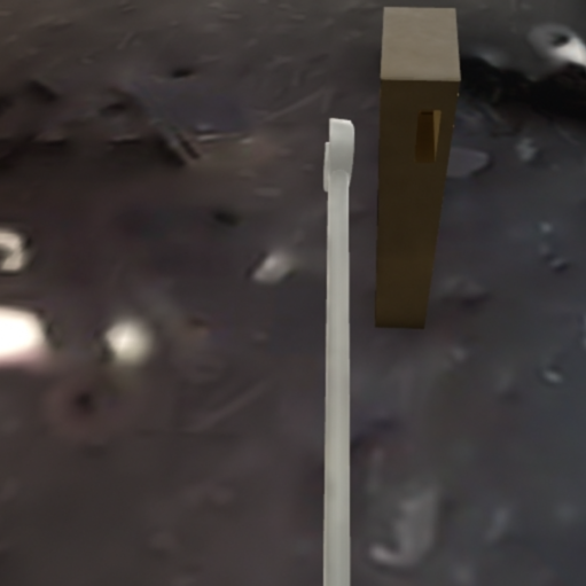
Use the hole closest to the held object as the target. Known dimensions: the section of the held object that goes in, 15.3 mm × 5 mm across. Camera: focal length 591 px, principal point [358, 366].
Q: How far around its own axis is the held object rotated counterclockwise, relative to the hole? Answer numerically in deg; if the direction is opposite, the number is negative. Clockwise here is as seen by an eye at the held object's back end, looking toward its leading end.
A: -11

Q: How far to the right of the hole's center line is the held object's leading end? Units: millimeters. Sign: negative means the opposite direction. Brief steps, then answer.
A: Leading end at [338, 131], hole at [427, 137]
Gap along the axis ≈ 14.3 mm
Pushed straight in, it lands at [342, 94]
Its miss has a component of 86.5 px left
Scale that way ≈ 3.96 px/mm
Offset = 86.5 / 3.96 = 21.8 mm
Final answer: -21.8

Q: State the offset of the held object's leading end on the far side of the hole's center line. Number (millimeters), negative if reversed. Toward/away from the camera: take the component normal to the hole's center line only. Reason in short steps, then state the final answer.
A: Leading end at [338, 131], hole at [427, 137]
Gap along the axis ≈ 14.3 mm
Pushed straight in, it lands at [342, 94]
Its miss has a component of 40.6 px to the near side
Scale that way ≈ 3.52 px/mm
Offset = 40.6 / 3.52 = 11.5 mm
Final answer: -11.5

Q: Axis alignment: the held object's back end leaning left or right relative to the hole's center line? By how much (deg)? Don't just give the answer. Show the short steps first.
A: Leading end at [338, 131]
50 mm back along its center line: [337, 325]
If it were straight, that would be at [320, 301]
The difference has a component of 14.7 px right
At about 5.14 px/mm, that's 14.7 / 5.14 = 2.9 mm
Its back end leans asin(2.9 / 50) = 3° that way, so its leading end points left
Final answer: right, 3 deg

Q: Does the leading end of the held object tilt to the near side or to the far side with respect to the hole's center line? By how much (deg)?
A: near side, 10 deg

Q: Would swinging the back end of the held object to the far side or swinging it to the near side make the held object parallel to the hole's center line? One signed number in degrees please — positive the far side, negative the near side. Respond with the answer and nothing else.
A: -10

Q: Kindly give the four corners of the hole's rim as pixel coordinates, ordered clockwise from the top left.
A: [418, 109], [441, 110], [435, 162], [414, 162]

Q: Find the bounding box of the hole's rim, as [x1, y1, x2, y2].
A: [414, 109, 441, 162]

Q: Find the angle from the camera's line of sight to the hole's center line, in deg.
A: 37 deg

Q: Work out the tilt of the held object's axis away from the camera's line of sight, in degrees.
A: 47 deg

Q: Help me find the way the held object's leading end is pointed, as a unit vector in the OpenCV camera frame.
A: [-0.01, -0.93, 0.37]

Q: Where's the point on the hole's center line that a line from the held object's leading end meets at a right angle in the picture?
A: [427, 174]

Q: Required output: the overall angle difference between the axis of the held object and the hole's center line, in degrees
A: 11 deg
